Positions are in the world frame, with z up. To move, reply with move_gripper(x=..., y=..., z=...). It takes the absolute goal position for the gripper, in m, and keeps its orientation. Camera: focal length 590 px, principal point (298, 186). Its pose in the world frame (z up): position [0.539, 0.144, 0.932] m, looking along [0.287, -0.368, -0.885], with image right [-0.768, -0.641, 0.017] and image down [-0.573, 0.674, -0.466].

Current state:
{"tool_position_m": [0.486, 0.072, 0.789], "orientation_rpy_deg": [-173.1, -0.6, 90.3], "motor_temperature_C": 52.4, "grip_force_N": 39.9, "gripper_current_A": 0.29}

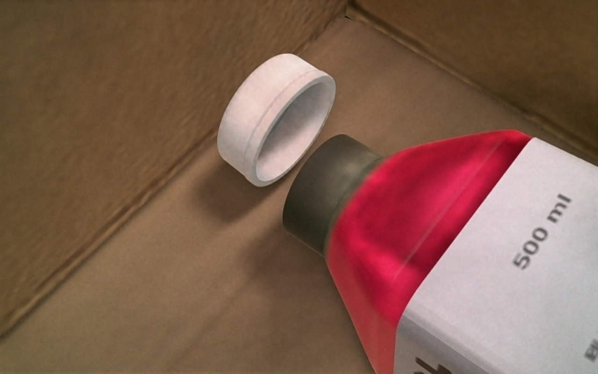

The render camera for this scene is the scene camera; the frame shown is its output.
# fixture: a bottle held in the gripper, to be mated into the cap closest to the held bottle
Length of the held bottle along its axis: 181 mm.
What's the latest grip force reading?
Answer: 39.9 N
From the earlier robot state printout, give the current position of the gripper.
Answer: [0.486, 0.072, 0.789]
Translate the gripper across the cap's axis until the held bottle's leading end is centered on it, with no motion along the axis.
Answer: move_gripper(x=0.486, y=0.063, z=0.791)
